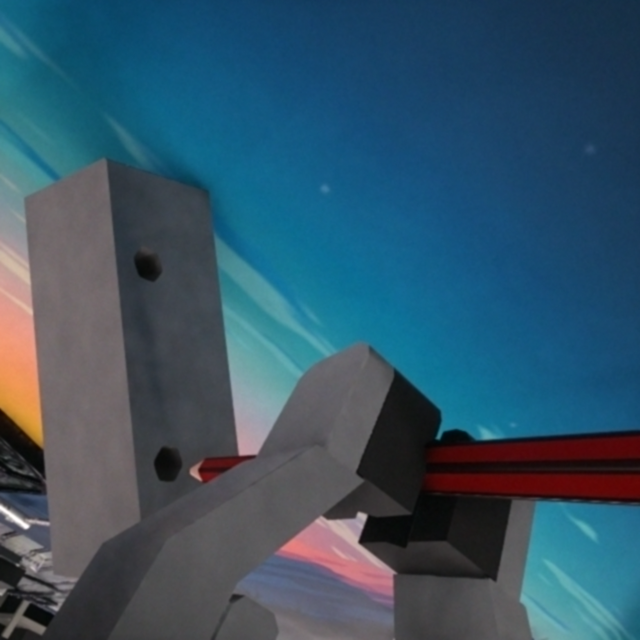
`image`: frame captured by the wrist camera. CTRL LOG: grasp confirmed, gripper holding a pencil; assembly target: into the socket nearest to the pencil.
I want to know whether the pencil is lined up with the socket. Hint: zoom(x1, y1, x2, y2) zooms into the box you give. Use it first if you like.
zoom(80, 370, 280, 570)
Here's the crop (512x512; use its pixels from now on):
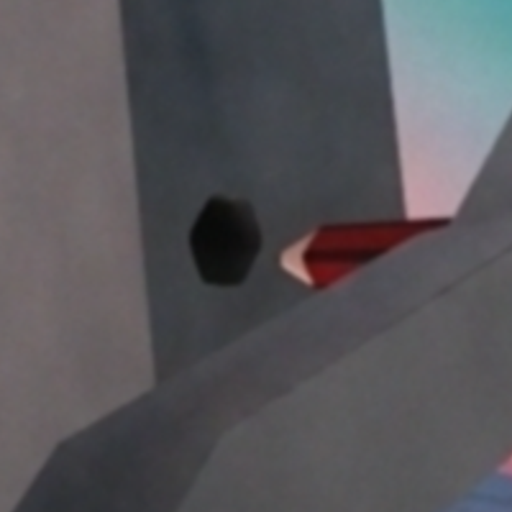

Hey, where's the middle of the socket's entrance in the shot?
[226, 239]

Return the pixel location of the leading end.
[278, 258]

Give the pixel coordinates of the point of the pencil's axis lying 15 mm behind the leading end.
[322, 258]

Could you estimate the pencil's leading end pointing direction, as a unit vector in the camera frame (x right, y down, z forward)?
[-0.51, 0.23, 0.83]

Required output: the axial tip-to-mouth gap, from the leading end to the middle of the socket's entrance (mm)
8.4

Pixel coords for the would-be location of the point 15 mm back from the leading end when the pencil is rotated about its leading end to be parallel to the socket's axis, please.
[376, 255]

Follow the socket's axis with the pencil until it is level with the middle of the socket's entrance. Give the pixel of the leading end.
[226, 260]

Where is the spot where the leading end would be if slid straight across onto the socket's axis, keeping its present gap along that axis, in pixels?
[277, 237]

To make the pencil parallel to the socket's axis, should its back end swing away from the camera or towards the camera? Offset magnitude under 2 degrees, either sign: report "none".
Away

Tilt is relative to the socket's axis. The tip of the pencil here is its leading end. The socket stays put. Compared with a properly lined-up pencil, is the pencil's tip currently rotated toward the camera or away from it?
The tip is rotated 27° away from the camera.

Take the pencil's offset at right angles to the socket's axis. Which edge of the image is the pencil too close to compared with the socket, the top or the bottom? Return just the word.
bottom

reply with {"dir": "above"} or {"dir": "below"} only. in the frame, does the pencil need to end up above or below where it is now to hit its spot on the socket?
{"dir": "above"}
